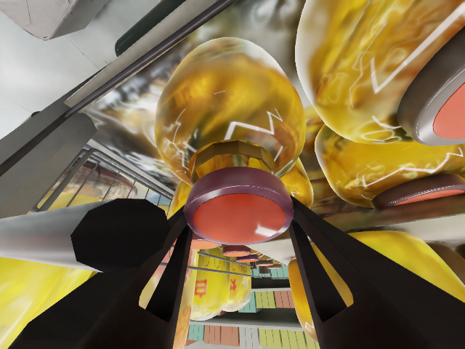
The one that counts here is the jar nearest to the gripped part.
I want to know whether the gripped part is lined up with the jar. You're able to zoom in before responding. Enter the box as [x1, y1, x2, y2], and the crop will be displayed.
[130, 80, 300, 250]
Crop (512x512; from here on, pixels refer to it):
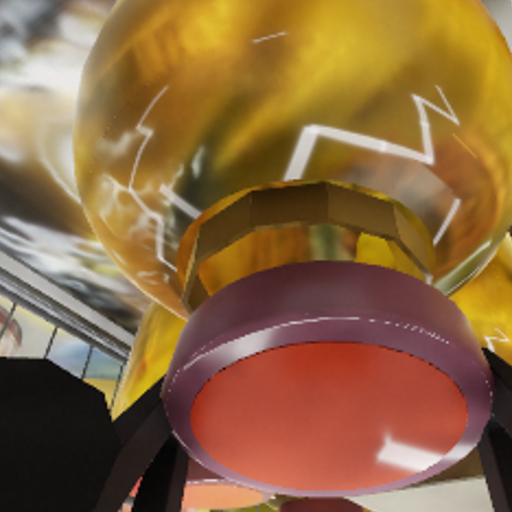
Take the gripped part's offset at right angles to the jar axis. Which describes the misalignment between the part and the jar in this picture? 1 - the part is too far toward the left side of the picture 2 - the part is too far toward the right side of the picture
2
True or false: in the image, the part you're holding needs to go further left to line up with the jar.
True
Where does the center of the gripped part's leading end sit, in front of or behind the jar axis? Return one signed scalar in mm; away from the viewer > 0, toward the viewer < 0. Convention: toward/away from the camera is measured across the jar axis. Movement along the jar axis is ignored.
7.5
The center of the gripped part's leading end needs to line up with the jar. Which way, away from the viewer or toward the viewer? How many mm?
7.5 mm toward
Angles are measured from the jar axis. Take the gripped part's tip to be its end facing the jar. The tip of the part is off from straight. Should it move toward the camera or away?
toward
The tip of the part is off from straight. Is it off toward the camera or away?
away
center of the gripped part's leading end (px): x=326, y=375
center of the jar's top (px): x=309, y=307
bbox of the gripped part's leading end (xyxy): [175, 260, 478, 449]
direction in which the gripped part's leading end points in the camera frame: [0.00, -0.66, 0.75]
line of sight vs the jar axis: 56°
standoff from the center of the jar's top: 15.2 mm
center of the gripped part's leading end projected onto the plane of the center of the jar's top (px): x=323, y=323
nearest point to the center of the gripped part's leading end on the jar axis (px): x=311, y=362
